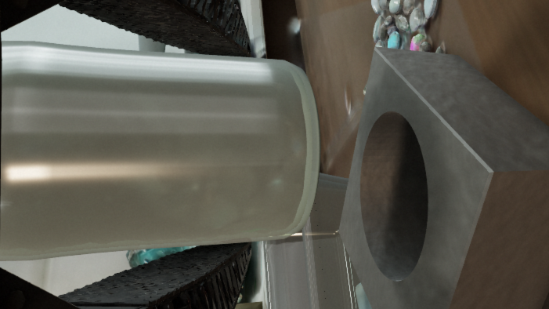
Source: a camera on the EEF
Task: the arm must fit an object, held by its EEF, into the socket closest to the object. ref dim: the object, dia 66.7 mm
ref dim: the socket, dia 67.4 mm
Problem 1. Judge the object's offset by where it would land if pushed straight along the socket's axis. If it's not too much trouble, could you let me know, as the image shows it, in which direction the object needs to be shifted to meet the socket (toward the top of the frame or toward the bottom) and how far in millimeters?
Toward the bottom of the frame, 19.0 mm
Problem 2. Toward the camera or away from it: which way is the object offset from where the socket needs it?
Away
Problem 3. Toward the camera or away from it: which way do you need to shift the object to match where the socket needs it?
Toward
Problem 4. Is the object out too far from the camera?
Yes
